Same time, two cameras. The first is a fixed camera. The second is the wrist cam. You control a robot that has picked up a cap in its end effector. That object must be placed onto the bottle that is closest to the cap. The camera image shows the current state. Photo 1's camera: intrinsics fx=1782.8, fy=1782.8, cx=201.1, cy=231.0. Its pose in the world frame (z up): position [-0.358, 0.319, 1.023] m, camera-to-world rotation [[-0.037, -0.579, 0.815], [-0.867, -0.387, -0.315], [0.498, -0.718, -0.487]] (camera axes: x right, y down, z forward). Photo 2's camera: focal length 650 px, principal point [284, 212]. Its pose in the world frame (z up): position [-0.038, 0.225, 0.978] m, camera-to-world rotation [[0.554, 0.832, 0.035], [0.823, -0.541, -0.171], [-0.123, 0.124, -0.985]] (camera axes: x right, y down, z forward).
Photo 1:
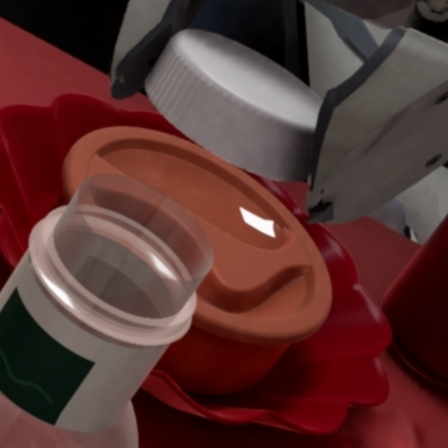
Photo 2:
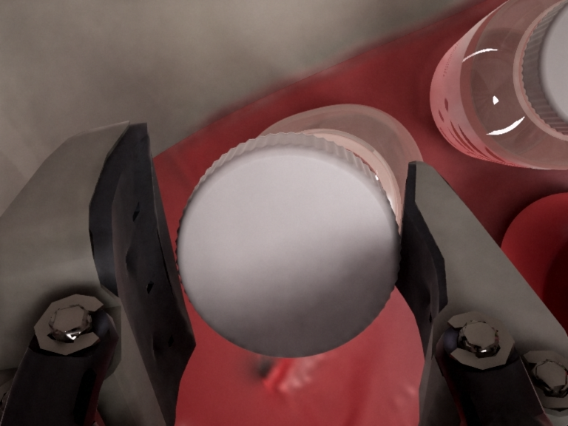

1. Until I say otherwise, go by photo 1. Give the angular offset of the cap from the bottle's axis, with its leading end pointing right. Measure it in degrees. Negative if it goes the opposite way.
3
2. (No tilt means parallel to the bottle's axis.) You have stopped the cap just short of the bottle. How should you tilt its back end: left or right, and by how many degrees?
Right, 3°
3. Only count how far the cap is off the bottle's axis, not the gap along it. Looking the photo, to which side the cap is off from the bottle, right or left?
Right
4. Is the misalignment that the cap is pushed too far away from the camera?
No
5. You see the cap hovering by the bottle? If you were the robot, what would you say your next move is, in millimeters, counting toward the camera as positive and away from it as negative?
-1 mm
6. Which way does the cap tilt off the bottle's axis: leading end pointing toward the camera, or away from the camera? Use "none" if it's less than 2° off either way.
Toward
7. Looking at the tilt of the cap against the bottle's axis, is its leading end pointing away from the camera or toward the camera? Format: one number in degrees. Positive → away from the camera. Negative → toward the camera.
-9
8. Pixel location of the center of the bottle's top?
[121, 263]
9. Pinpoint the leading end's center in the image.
[227, 128]
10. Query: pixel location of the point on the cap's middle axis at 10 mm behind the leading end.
[249, 90]
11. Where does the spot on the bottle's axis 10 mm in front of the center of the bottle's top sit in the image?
[141, 232]
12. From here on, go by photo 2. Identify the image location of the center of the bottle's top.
[319, 210]
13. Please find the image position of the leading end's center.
[289, 236]
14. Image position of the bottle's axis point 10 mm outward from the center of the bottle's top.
[316, 215]
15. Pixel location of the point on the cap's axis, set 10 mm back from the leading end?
[287, 252]
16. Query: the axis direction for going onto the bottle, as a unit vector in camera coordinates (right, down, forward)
[0.12, -0.12, 0.98]
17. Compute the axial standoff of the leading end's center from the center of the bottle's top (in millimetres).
44 mm
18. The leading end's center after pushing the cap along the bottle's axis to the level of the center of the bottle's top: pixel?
[308, 209]
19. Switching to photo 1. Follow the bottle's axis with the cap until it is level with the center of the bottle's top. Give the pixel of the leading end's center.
[129, 272]
